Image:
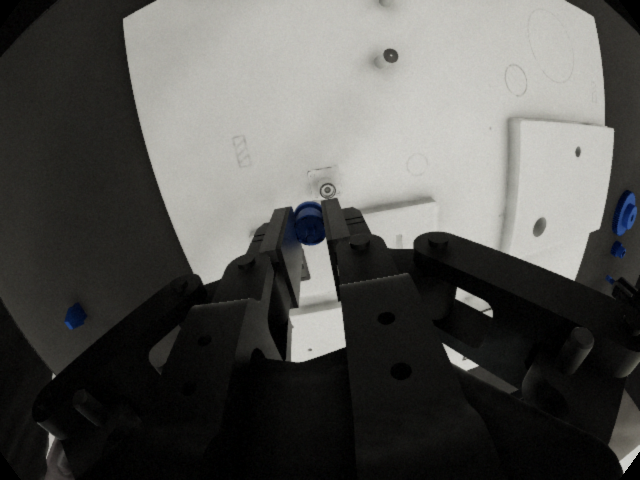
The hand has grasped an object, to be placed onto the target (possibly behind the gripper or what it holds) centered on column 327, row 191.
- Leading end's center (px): (310, 216)
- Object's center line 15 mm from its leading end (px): (310, 230)
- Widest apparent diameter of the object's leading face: 33 px
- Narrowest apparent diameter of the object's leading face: 30 px
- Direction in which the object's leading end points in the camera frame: [-0.03, -0.46, 0.89]
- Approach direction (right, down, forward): [-0.06, -0.45, 0.89]
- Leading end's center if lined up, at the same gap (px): (332, 204)
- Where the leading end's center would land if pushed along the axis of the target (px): (308, 200)

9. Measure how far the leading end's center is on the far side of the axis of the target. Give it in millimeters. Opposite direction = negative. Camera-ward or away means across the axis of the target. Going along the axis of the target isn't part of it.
3.2
